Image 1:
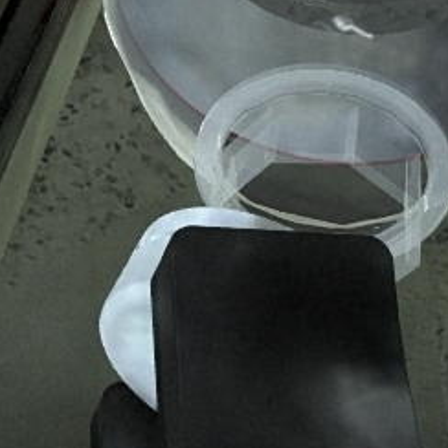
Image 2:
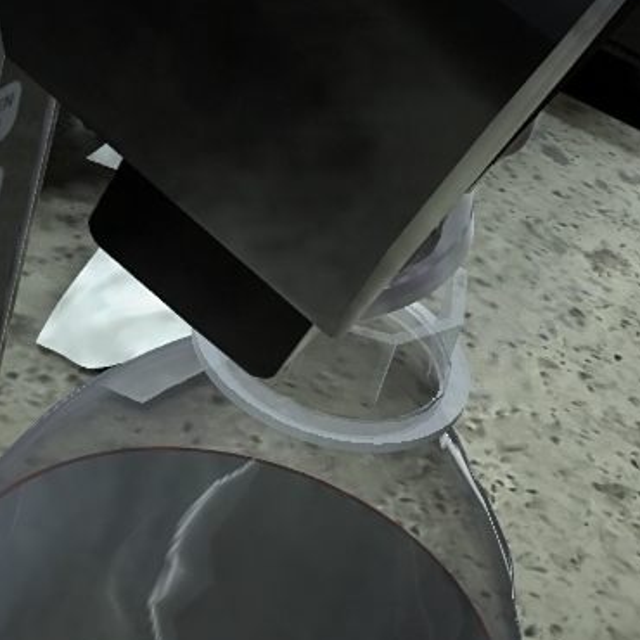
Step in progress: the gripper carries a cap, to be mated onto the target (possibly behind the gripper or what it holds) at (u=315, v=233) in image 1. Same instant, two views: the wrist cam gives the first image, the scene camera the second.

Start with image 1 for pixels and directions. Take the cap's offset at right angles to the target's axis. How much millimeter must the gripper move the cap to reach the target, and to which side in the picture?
4 mm to the right
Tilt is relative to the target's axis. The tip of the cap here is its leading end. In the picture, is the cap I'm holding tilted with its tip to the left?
No
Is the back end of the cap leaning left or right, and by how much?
Left, 15°
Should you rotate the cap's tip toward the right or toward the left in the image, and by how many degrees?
Toward the left, 15°
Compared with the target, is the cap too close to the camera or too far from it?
Too far
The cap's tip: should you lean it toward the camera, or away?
away
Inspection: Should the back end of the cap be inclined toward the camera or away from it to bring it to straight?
The back end should be inclined 12° toward the camera.
